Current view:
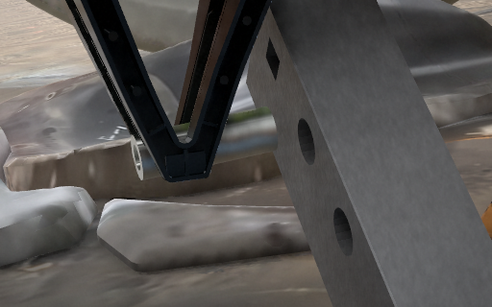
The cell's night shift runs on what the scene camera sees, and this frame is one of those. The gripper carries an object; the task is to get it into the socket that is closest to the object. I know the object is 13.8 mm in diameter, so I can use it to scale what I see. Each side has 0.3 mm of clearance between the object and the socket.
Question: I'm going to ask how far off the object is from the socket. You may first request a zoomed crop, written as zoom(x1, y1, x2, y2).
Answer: zoom(130, 0, 380, 250)
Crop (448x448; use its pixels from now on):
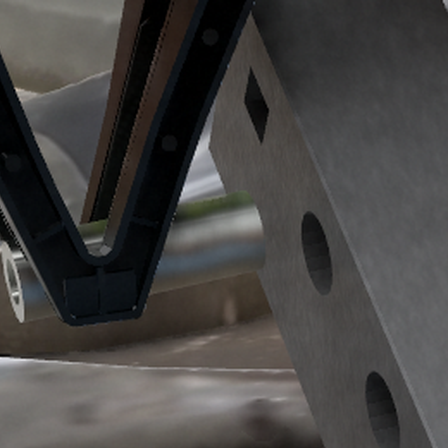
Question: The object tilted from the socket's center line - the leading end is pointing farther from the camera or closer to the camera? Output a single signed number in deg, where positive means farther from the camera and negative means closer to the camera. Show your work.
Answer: If it were straight, the object would be seen about 74° from end-on
It's seen about 74° from end-on
Its back end leans 74 - 74 = 0°
Answer: 0
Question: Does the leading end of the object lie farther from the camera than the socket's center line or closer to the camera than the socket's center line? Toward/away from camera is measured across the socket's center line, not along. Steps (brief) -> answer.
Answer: Leading end at (251, 230), socket at (316, 253)
Gap along the axis ≈ 8.1 mm
Pushed straight in, it lands at (296, 221)
Its miss has a component of 13.1 px farther from the camera
Scale that way ≈ 1.75 px/mm
Offset = 13.1 / 1.75 = 7.5 mm
Answer: Farther
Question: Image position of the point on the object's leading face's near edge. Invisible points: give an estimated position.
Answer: (262, 227)
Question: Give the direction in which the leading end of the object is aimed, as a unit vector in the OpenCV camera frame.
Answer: [0.95, -0.21, 0.24]
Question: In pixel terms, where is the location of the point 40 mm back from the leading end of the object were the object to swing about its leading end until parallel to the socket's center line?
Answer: (24, 276)
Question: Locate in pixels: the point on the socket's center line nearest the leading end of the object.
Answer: (271, 263)
